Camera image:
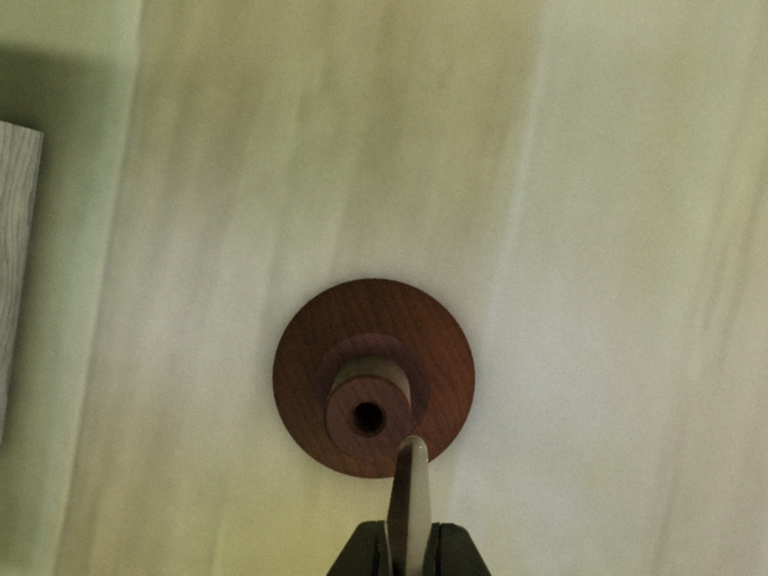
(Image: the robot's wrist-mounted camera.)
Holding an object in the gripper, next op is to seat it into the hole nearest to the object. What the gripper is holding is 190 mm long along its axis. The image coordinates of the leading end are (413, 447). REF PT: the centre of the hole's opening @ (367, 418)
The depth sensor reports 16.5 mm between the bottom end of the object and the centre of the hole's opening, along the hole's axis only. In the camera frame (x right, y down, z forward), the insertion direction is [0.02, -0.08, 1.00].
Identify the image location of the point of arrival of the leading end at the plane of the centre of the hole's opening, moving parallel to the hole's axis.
(412, 431)
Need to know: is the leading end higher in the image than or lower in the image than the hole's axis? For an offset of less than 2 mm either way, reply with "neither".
Lower
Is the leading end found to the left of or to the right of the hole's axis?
Right
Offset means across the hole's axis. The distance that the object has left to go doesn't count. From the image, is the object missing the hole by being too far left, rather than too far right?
No
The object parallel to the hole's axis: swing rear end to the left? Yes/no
No
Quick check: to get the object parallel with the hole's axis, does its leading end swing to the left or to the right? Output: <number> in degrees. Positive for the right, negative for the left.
-2
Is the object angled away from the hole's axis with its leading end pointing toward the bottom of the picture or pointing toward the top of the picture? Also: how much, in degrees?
Down, 8°
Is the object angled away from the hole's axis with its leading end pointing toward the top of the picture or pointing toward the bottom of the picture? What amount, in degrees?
Down, 8°
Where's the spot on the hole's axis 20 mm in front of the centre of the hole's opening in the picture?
(364, 436)
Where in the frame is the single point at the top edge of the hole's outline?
(367, 401)
